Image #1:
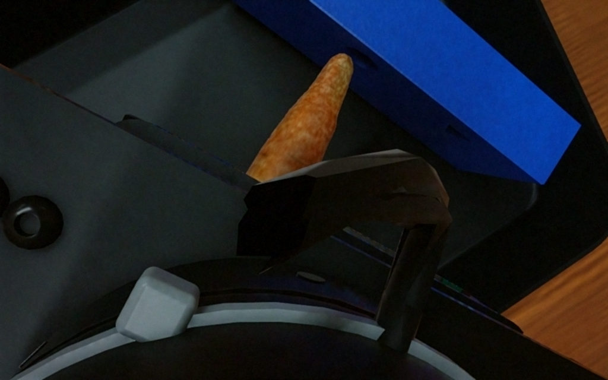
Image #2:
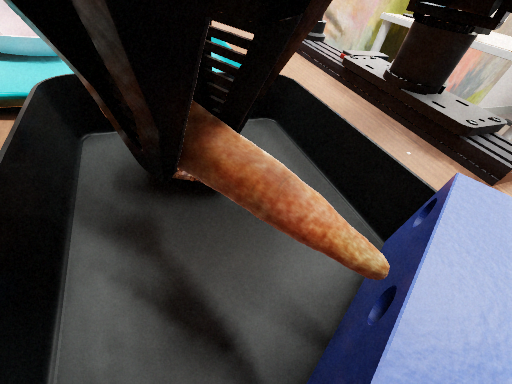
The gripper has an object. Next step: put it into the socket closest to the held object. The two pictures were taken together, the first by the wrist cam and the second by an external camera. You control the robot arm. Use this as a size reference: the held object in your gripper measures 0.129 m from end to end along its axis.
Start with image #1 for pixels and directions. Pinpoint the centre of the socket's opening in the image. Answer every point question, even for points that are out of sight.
[360, 59]
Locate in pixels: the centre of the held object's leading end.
[347, 54]
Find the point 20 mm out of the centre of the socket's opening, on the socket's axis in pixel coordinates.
[328, 109]
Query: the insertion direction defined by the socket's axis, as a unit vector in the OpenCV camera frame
[0.54, -0.84, 0.02]
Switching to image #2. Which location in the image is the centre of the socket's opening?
[381, 304]
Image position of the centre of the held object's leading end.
[387, 275]
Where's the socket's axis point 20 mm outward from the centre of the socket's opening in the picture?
[321, 259]
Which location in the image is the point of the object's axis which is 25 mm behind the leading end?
[313, 223]
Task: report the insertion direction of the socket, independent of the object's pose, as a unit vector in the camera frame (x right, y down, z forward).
[0.75, 0.53, -0.39]
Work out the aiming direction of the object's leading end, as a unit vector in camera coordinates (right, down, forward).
[0.79, 0.55, -0.28]
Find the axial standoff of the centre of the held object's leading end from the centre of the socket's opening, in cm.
0.32 cm
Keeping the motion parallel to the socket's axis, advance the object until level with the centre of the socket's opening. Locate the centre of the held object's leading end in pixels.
[398, 283]
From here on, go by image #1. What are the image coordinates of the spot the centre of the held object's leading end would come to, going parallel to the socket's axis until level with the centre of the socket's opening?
[352, 46]
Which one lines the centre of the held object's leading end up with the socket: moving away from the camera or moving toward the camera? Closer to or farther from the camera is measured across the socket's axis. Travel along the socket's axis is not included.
away
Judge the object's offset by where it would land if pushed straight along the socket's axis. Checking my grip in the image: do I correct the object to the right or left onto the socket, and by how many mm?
Right, 4.5 mm
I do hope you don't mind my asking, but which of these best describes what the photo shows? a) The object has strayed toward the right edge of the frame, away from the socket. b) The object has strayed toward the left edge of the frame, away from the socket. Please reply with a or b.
b
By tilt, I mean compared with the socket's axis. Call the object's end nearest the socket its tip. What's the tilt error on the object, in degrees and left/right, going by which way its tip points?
5° left
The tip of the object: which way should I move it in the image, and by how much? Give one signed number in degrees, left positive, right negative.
-5°
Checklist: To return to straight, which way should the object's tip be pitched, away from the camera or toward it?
The tip should be pitched 4° toward the camera.
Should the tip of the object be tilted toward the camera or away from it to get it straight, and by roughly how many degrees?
Toward the camera, 4°
